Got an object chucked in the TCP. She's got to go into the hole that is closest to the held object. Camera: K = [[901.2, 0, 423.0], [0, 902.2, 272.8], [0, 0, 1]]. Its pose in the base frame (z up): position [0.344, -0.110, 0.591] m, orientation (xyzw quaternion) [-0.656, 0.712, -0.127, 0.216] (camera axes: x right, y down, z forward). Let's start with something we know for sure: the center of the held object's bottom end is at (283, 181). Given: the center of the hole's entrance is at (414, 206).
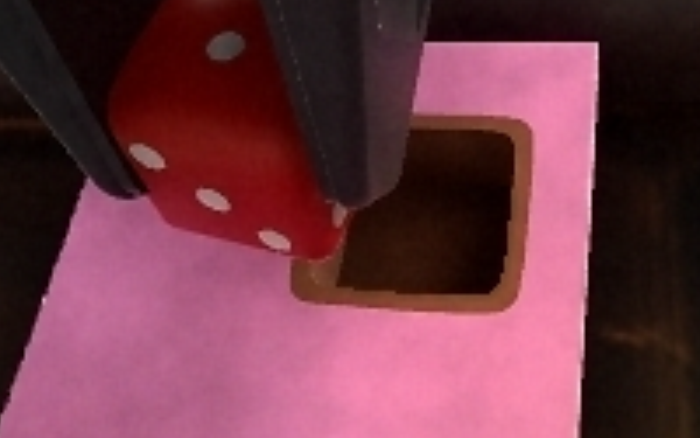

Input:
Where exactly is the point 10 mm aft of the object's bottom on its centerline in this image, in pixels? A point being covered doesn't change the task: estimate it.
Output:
(247, 97)
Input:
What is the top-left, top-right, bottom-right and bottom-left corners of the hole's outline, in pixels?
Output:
(338, 126), (518, 130), (501, 298), (303, 287)
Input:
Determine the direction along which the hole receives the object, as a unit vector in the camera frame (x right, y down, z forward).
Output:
[0.14, 0.46, 0.87]
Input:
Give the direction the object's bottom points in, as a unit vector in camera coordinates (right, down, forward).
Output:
[0.12, 0.51, 0.85]
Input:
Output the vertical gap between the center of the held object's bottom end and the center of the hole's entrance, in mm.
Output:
10.0
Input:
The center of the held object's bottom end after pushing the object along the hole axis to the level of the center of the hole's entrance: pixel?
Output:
(314, 243)
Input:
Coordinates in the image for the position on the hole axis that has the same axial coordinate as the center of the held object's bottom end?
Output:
(395, 140)
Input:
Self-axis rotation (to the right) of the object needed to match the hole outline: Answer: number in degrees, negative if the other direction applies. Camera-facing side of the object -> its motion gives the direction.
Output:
11.4
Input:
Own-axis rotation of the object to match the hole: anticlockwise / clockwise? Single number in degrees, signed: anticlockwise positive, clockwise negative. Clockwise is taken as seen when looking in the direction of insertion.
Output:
11.4
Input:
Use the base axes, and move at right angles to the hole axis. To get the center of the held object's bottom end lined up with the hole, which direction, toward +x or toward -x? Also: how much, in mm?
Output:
2.7 mm +x
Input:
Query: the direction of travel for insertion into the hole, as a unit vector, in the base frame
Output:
[0.00, 0.00, -1.00]
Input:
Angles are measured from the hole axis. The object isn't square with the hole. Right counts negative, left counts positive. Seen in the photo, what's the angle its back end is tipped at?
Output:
-1.9°
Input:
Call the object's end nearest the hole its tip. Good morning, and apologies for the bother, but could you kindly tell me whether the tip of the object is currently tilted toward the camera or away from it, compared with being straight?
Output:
Toward
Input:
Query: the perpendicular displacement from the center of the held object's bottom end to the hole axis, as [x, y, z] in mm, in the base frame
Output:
[2.7, -9.2, 0.0]
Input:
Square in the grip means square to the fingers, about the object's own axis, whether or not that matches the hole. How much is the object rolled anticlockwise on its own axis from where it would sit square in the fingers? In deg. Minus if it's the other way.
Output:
-12.1
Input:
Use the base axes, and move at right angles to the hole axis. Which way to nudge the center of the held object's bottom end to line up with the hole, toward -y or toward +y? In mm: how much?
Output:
9.2 mm -y
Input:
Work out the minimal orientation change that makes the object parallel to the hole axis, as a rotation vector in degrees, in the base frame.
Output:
[-1, -3, 0]
